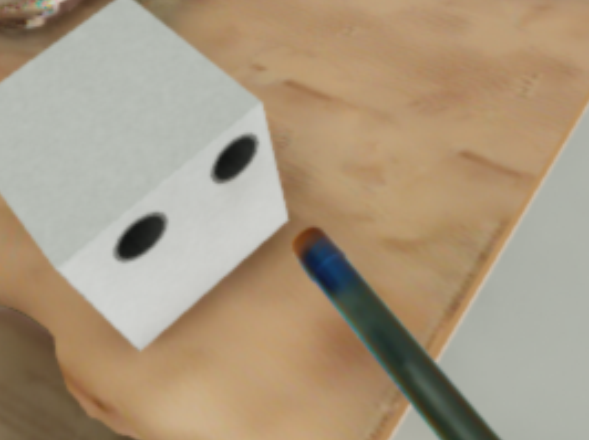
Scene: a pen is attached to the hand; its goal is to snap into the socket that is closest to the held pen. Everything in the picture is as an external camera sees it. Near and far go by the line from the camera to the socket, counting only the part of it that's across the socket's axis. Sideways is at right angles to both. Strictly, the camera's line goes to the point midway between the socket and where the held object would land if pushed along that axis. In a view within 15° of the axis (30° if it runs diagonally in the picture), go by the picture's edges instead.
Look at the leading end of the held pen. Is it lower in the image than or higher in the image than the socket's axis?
lower
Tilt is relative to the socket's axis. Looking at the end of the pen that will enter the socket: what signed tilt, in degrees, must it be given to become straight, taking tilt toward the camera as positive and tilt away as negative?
5°
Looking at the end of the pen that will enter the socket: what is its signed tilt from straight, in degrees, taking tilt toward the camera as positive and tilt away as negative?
-5°
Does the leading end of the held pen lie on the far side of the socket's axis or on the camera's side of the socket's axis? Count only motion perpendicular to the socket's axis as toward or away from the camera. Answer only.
far side
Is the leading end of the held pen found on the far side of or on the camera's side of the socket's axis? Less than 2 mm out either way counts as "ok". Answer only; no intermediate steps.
far side
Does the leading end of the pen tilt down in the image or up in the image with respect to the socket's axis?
up
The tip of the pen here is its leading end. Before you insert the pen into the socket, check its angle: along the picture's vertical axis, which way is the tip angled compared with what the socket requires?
Up
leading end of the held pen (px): (303, 236)
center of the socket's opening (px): (235, 158)
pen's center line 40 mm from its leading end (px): (437, 399)
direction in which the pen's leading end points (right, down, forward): [-0.49, -0.62, 0.61]
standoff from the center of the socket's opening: 21.4 mm
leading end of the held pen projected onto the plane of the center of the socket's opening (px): (238, 176)
